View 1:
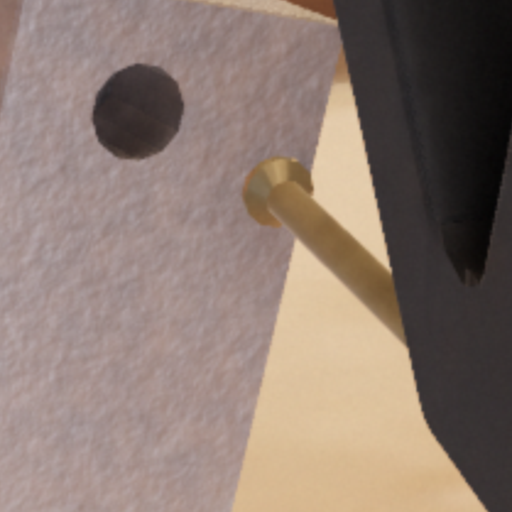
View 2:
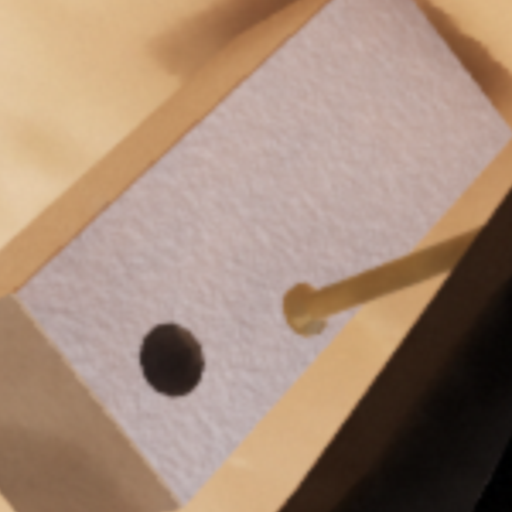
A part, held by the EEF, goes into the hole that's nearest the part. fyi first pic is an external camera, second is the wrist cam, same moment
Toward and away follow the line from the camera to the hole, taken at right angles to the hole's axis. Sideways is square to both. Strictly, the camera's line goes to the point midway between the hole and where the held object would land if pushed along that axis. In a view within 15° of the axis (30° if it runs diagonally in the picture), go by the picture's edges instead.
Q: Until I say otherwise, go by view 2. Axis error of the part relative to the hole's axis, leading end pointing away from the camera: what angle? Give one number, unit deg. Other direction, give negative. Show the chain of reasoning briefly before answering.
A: Leading end at (298, 312)
10 mm back along its center line: (376, 283)
If it were straight, that would be at (364, 288)
The difference has a component of 13.3 px further from the camera
At about 9.44 px/mm, that's 13.3 / 9.44 = 1.4 mm
Its back end leans asin(1.4 / 10) = 8° that way, so its leading end points nearer to the camera
=> -8
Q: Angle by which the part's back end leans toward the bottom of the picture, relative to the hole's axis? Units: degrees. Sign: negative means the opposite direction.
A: -1
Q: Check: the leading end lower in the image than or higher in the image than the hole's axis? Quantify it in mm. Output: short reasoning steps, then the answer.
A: Leading end at (298, 312), hole at (172, 359)
Gap along the axis ≈ 22.0 mm
Pushed straight in, it lands at (172, 357)
Its miss has a component of 1.9 px toward the top of the picture
Scale that way ≈ 10.55 px/mm
Offset = 1.9 / 10.55 = 0.2 mm
=> Higher, 0.2 mm
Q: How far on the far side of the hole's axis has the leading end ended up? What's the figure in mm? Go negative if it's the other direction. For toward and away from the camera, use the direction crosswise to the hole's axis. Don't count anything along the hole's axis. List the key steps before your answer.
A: View 2: leading end at (298, 312), hole at (172, 359)
View 1: leading end at (272, 186), hole at (138, 112)
Let g be the gap along the axis, d the offset away from view 2's camera, and s the offset downward in view 2
s ≈ -0.2 mm
In view 2 it looks 11.7 mm out along the axis: 0.53 g + 0.85 d = 11.7
In view 1 it looks 0.2 mm across the axis (down is positive): 1.0 d - 0.1 s = 0.2
Solving: g = 21.8 mm, d = 0.2 mm
=> 0.2
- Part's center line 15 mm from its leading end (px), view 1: (364, 276)
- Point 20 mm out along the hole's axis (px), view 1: (258, 175)
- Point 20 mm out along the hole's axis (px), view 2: (285, 319)
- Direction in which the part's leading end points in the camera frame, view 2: [-0.64, 0.36, 0.68]
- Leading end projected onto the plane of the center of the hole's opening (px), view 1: (138, 115)
